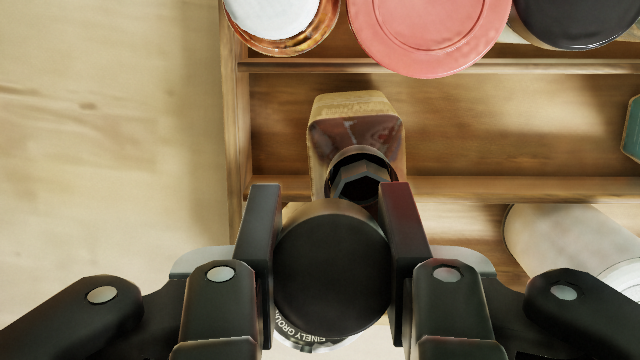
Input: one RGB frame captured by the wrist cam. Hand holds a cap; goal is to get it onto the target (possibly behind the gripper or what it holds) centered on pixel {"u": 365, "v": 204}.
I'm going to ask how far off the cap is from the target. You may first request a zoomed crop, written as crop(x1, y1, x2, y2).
crop(210, 120, 440, 350)
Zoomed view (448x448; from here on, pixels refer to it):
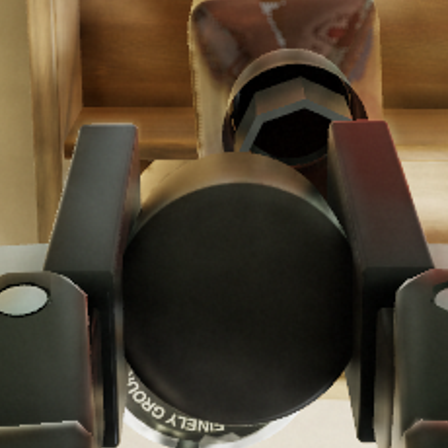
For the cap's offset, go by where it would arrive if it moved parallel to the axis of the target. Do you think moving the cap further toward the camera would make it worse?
Yes
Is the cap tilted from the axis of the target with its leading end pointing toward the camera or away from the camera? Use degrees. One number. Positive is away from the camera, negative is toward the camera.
+6
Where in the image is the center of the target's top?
(302, 163)
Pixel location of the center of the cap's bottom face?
(235, 255)
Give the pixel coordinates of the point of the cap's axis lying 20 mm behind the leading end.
(237, 308)
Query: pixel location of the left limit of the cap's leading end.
(130, 264)
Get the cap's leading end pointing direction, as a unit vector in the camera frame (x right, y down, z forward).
[0.01, -0.16, 0.99]
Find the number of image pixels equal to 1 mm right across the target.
6.2
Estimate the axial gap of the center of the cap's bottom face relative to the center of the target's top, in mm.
45 mm
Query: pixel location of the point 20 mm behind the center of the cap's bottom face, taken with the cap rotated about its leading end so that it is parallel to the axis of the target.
(235, 326)
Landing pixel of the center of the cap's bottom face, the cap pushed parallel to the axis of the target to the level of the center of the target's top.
(236, 150)
